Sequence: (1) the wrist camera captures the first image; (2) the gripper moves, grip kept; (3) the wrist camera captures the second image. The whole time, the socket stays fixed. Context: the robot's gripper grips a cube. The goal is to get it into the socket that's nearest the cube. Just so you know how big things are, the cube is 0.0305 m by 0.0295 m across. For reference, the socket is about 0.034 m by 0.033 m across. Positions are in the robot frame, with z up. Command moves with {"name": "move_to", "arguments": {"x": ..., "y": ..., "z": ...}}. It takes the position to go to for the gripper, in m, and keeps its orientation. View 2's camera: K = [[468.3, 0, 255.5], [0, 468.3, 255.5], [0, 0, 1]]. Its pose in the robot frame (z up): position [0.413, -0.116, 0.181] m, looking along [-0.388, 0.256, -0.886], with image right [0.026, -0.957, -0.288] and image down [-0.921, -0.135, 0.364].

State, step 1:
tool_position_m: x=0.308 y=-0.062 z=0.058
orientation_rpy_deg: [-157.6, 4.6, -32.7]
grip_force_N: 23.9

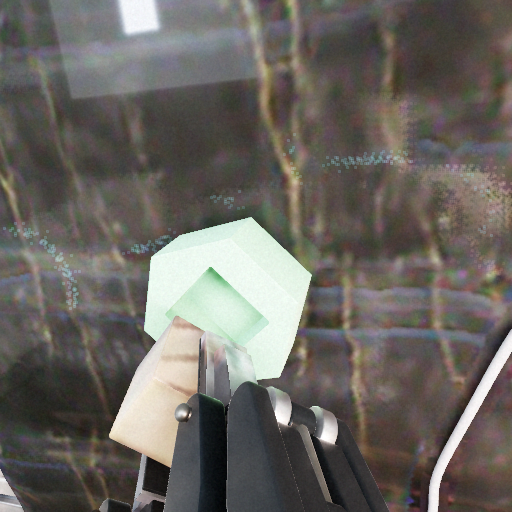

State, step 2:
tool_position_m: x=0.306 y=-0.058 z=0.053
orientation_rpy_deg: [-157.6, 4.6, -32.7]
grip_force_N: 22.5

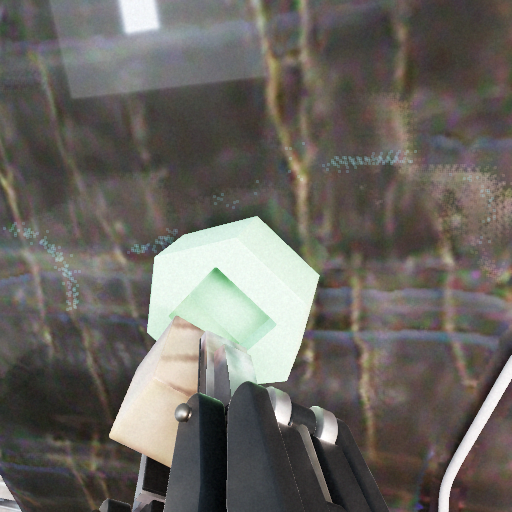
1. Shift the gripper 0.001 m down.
{"name": "move_to", "arguments": {"x": 0.306, "y": -0.058, "z": 0.052}}
